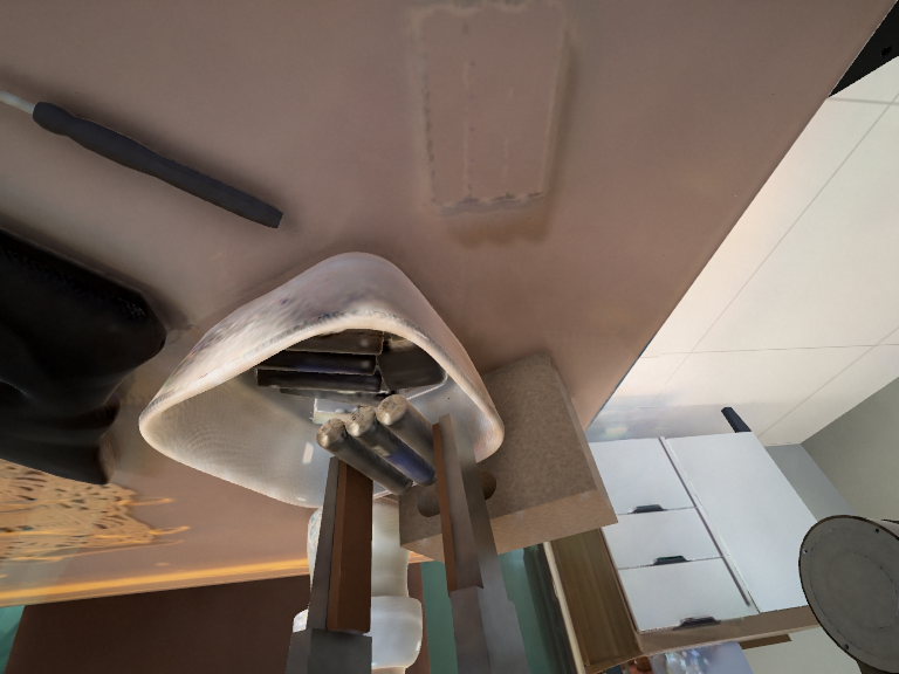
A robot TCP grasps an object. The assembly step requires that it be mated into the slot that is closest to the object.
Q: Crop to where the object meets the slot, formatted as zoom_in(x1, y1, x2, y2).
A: zoom_in(330, 310, 600, 580)
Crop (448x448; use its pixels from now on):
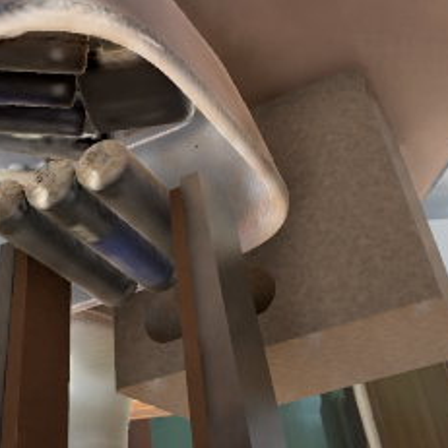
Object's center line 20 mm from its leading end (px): (115, 235)

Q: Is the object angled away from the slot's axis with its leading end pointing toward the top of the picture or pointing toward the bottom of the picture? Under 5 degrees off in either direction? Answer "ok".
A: ok
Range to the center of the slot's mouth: 16.1 cm

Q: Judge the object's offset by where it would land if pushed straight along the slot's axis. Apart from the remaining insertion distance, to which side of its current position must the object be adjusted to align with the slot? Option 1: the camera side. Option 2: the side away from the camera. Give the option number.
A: 1

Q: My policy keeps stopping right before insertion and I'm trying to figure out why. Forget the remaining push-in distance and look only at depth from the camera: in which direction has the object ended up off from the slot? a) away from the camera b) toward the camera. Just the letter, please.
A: a
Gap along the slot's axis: 13 mm
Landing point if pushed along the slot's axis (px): (189, 290)
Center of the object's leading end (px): (162, 272)
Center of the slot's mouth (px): (207, 304)
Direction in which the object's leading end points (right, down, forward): [0.43, 0.60, 0.68]
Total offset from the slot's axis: 6 mm
